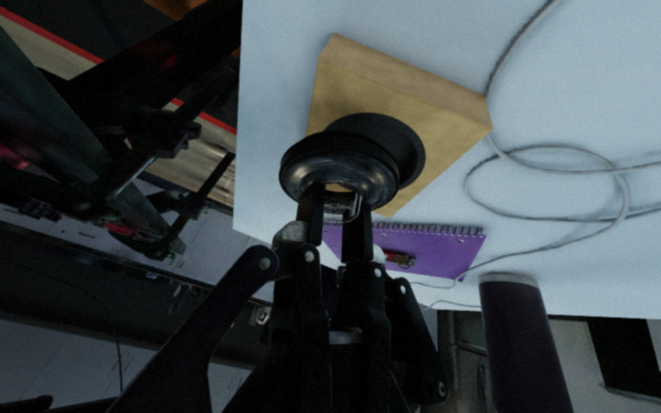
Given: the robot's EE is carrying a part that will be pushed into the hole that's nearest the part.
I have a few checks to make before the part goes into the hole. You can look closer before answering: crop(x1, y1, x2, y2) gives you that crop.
crop(170, 0, 460, 290)
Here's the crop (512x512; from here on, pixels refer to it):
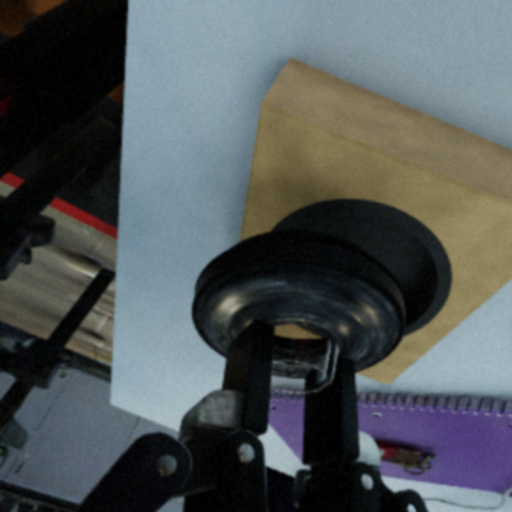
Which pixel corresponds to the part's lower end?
[299, 300]
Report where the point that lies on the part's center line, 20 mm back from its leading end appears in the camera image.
[295, 344]
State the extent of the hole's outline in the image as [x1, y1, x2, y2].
[269, 212, 437, 337]
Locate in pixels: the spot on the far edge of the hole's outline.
[332, 334]
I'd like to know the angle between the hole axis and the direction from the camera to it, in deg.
45
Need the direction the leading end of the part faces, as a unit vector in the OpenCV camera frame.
[0.09, -0.88, 0.46]
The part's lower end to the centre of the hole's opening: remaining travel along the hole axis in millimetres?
33 mm
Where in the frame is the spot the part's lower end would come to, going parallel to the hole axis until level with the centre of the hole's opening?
[316, 246]
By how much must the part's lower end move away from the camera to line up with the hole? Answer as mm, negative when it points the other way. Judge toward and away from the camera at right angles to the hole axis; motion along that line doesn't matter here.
18
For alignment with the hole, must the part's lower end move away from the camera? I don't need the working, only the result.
yes
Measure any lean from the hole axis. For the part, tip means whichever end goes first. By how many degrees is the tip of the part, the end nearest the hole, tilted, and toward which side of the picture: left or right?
10° to the left
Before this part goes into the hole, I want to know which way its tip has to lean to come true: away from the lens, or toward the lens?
Away from the lens
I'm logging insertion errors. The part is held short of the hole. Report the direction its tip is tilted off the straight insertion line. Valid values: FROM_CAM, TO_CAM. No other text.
TO_CAM
